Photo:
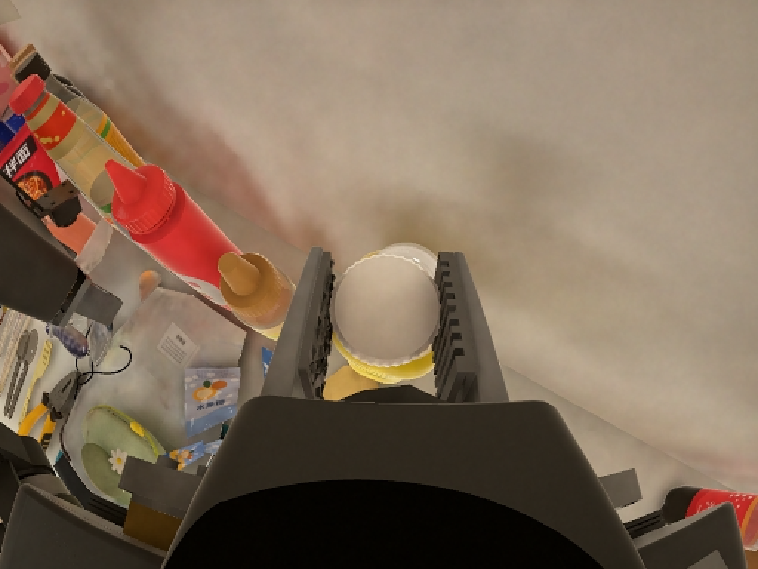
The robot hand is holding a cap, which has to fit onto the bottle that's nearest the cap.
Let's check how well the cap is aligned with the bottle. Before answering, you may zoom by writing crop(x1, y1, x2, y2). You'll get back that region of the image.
crop(280, 200, 540, 460)
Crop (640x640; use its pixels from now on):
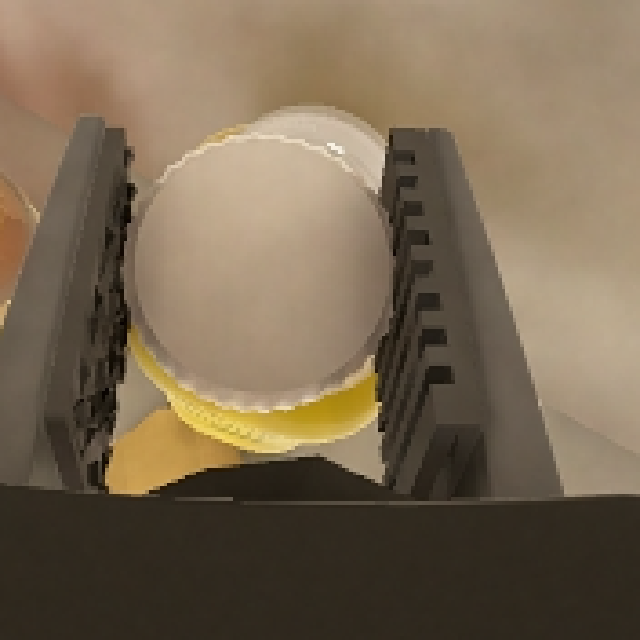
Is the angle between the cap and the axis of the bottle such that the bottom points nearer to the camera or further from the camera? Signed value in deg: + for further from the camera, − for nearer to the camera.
2
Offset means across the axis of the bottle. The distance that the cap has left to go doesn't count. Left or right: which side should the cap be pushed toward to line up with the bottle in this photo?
right
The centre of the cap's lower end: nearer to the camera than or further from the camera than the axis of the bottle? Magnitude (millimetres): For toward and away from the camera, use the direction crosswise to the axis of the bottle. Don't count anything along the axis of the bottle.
nearer, 15.7 mm
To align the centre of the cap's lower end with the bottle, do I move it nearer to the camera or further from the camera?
further
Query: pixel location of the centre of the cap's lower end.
[257, 288]
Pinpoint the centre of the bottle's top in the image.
[313, 191]
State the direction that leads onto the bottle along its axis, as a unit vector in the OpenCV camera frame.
[-0.03, 0.31, 0.95]
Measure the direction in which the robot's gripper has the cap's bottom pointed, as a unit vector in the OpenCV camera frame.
[-0.02, 0.27, 0.96]
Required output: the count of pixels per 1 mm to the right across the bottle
7.5
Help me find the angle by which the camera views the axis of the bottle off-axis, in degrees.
20°
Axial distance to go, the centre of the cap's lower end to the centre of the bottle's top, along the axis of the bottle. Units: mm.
4.4 mm
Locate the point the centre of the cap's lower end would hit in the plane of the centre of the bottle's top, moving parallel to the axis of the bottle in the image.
[256, 296]
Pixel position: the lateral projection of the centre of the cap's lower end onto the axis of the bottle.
[317, 180]
